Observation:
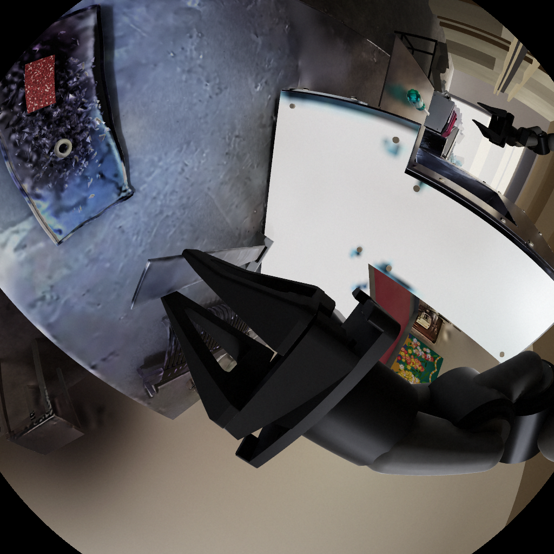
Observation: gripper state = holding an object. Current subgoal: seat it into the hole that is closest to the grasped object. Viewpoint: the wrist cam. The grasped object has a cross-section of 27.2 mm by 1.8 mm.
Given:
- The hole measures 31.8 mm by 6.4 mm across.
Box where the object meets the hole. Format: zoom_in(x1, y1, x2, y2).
zoom_in(190, 190, 290, 290)
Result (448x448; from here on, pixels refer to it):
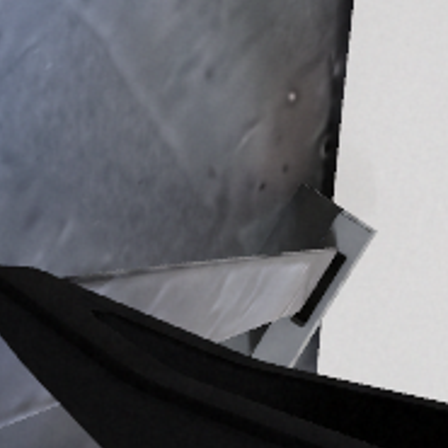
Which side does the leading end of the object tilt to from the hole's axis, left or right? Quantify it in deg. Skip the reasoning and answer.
Right, 4 degrees
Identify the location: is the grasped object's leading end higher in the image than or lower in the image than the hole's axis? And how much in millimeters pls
Higher, 3.3 mm
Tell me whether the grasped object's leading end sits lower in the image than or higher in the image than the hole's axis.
Higher
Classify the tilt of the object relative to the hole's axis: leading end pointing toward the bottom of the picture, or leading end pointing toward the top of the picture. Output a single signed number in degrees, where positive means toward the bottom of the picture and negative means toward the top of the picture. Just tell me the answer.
1
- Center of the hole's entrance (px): (317, 288)
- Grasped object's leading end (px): (317, 279)
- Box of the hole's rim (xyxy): [288, 247, 347, 328]
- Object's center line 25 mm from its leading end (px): (303, 282)
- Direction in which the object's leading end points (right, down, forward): [0.11, -0.15, 0.98]
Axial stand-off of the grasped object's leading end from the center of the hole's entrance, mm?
Can't tell exactly from nearly end-on: probably 0 to 27 mm. A side view would help.
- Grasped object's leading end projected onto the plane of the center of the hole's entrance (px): (317, 279)
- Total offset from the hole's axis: 3.3 mm
